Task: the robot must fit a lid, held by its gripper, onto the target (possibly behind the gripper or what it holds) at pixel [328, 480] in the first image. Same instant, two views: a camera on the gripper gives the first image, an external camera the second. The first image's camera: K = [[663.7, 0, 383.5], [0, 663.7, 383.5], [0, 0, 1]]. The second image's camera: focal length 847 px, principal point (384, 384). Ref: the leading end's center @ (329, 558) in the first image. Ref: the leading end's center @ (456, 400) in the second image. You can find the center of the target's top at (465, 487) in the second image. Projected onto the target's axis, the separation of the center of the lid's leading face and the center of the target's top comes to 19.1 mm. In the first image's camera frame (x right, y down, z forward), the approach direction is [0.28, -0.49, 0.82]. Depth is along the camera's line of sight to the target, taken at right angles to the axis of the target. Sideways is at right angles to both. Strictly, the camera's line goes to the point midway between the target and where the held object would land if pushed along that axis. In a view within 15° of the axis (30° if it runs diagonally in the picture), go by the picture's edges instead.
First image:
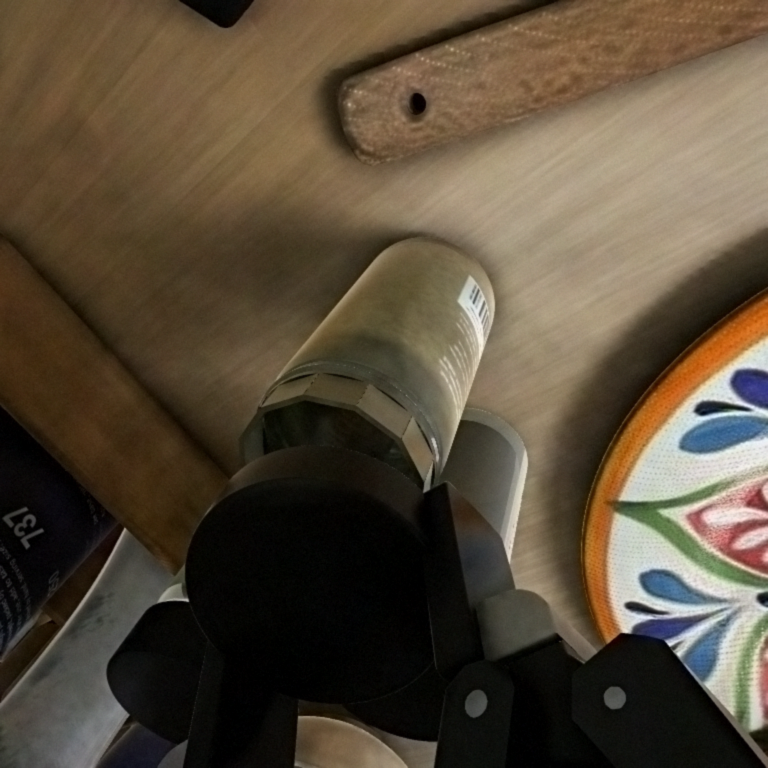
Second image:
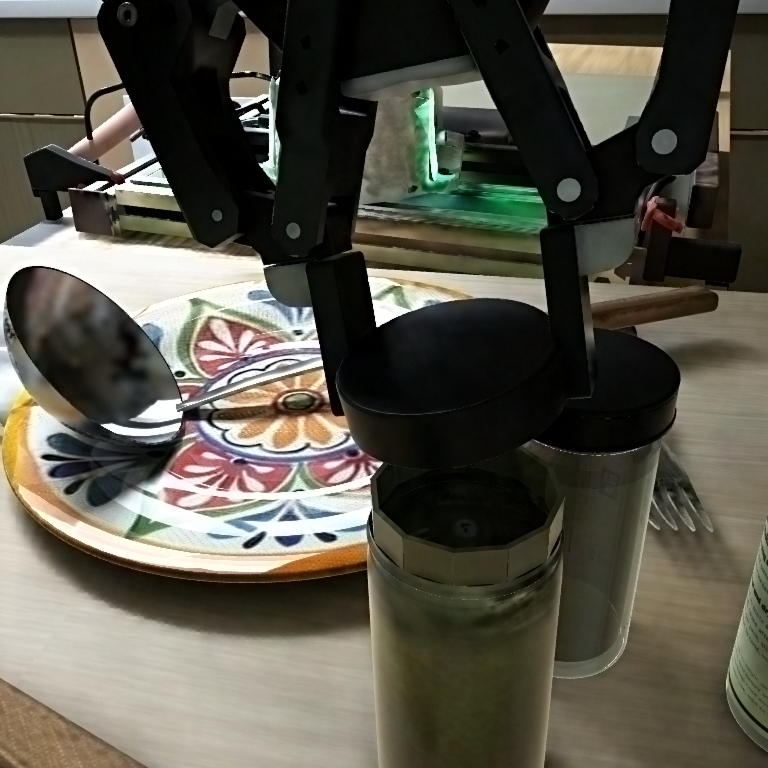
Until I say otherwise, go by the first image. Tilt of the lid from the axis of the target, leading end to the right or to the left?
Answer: Left
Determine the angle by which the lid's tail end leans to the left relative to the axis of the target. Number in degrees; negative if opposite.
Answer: -2.9
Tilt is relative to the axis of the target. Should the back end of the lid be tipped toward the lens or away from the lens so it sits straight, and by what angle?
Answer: Away from the lens, 11.9°
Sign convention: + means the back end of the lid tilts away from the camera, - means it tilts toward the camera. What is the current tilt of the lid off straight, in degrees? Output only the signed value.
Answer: -11.9
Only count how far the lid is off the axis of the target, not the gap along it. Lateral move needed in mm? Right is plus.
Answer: -7.9 mm
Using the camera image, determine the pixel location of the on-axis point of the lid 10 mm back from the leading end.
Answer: (317, 589)
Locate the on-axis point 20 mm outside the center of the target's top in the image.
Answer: (293, 541)
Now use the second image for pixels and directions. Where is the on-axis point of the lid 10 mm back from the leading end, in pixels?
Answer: (447, 362)
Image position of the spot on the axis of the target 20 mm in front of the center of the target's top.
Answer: (466, 414)
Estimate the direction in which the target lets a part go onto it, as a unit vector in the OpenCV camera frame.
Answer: [0.03, 0.86, 0.51]
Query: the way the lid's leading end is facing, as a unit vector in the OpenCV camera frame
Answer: [0.24, 0.84, 0.49]
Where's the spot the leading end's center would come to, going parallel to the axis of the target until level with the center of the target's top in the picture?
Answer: (455, 467)
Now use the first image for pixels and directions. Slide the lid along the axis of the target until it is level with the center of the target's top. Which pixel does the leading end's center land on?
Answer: (358, 498)
